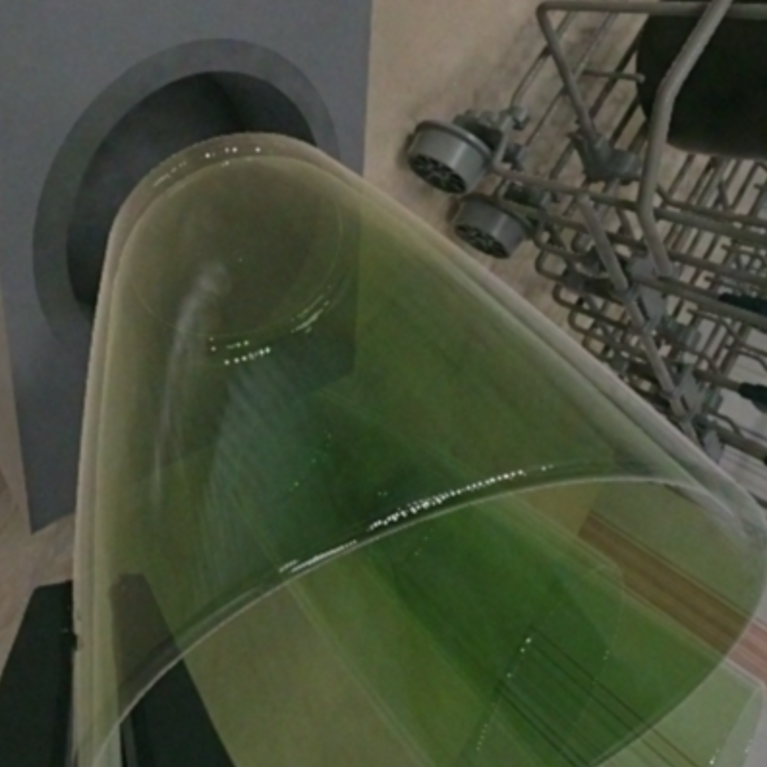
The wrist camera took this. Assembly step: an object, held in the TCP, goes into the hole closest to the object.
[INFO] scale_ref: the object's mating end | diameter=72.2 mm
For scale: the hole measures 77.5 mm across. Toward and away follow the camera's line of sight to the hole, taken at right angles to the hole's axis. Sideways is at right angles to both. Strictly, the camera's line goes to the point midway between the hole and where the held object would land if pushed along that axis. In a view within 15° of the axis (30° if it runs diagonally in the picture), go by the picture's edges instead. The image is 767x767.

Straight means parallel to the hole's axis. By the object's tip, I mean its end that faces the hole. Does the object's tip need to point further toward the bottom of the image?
Yes
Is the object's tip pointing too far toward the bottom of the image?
No
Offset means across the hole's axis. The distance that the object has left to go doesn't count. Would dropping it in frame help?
No
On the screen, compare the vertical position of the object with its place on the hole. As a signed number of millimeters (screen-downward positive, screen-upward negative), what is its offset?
+2 mm
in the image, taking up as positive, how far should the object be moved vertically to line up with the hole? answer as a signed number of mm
+2 mm
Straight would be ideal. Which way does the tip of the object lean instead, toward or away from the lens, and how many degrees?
Away from the lens, 11°
